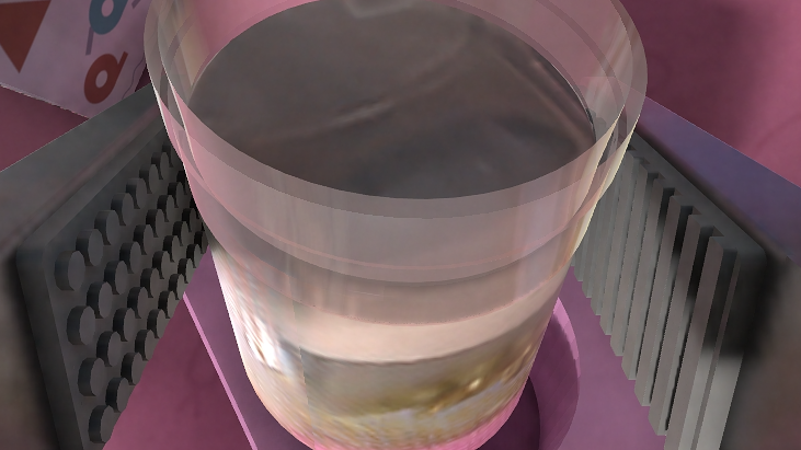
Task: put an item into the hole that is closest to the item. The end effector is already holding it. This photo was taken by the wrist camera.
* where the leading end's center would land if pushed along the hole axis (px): [382, 337]
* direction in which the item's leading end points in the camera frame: [-0.02, 0.65, 0.76]
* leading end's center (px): [382, 320]
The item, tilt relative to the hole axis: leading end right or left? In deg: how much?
1 degree right
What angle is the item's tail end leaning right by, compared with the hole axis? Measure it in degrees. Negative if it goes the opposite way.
-1
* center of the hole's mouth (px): [433, 340]
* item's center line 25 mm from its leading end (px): [385, 233]
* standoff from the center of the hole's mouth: 7.5 mm
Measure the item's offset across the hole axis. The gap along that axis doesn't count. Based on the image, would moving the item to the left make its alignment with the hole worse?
Yes
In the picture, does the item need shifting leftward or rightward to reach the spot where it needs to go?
It needs shifting rightward.
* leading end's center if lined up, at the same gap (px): [436, 323]
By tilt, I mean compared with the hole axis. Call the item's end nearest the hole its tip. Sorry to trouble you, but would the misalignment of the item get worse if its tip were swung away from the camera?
No
